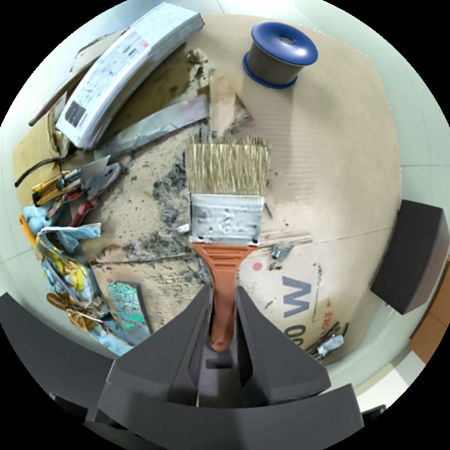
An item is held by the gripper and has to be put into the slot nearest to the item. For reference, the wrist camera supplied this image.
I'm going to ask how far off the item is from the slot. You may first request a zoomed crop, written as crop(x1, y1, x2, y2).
crop(160, 290, 260, 390)
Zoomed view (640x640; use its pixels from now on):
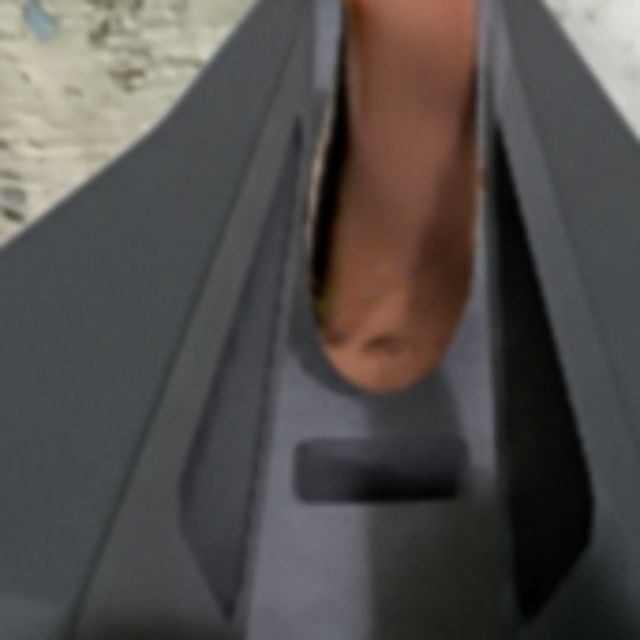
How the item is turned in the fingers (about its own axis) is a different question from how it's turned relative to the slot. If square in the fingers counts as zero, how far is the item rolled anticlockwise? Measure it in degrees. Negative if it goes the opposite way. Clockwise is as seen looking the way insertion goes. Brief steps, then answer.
Across its leading end, its midline runs from [358, 376] to [411, 374]
Square in the fingers, that would run from [358, 374] to [411, 376]
So it's rolled about 7° anticlockwise
Answer: 7
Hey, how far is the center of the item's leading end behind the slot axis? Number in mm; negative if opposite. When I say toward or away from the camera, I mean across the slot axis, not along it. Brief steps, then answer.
Leading end at [384, 375], slot at [382, 469]
Gap along the axis ≈ 5.6 mm
Pushed straight in, it lands at [383, 396]
Its miss has a component of 73.3 px away from the viewer
Scale that way ≈ 5.88 px/mm
Offset = 73.3 / 5.88 = 12.5 mm
Answer: 12.5
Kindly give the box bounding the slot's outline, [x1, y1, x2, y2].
[291, 434, 474, 504]
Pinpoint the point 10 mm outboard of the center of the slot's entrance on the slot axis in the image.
[384, 434]
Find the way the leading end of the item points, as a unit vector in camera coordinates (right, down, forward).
[-0.04, 0.97, 0.24]
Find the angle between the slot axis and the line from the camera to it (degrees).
29°
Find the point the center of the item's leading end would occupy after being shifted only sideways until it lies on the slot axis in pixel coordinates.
[383, 450]
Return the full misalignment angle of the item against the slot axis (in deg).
1°
